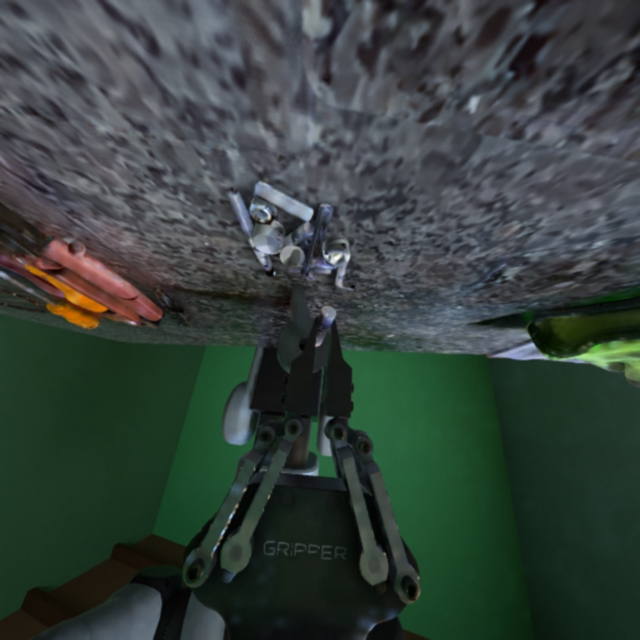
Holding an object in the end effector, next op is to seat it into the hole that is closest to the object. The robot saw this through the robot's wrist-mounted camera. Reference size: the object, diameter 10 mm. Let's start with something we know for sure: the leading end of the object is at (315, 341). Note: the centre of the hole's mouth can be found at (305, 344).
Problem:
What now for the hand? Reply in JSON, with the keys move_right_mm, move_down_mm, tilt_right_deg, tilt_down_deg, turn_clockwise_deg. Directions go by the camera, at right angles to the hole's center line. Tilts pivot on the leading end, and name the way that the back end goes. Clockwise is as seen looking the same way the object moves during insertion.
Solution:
{"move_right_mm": -6.1, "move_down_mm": 0.8, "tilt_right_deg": -1, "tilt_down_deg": 11, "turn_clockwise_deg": 0}
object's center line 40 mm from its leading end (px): (326, 315)
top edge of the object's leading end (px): (315, 335)
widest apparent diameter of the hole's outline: 15 px
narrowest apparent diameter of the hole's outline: 14 px
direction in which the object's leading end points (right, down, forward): [-0.20, 0.49, 0.85]
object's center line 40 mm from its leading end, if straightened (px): (326, 326)
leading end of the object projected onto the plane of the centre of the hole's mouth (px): (313, 343)
